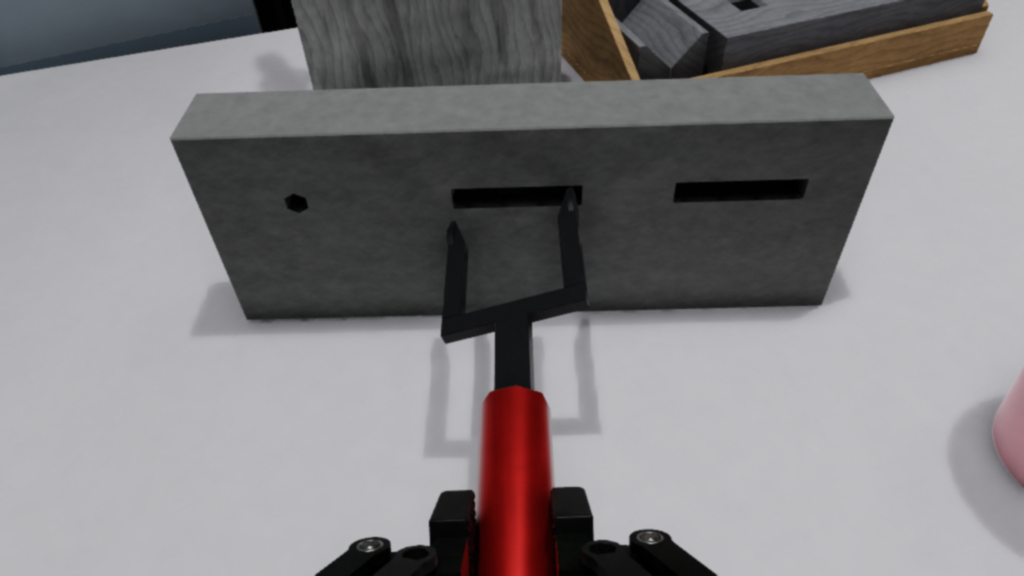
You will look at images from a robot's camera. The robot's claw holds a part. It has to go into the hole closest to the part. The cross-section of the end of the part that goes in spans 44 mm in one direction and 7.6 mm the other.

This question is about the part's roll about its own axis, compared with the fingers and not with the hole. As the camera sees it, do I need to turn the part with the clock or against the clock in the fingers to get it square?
with
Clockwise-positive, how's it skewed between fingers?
-17°
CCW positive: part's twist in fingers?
+17°
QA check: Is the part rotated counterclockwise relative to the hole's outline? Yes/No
Yes
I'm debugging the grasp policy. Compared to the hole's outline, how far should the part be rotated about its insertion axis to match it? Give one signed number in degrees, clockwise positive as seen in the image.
18°
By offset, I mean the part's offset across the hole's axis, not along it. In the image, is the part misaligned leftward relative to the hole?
Yes
